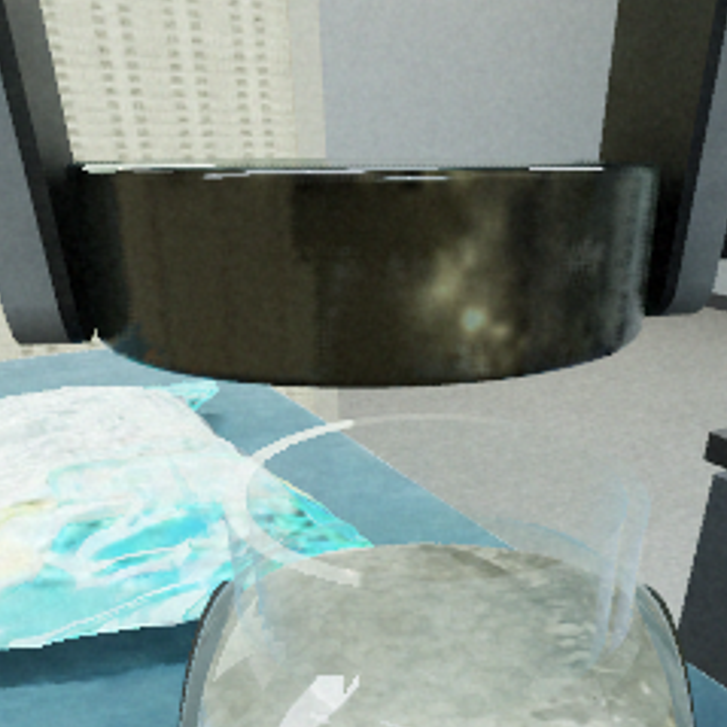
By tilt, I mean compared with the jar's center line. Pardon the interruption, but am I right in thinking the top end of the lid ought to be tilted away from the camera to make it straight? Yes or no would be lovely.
No
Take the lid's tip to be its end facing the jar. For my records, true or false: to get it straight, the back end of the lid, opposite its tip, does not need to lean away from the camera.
True
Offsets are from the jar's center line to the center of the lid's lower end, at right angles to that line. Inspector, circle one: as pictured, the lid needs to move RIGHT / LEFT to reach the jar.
Right
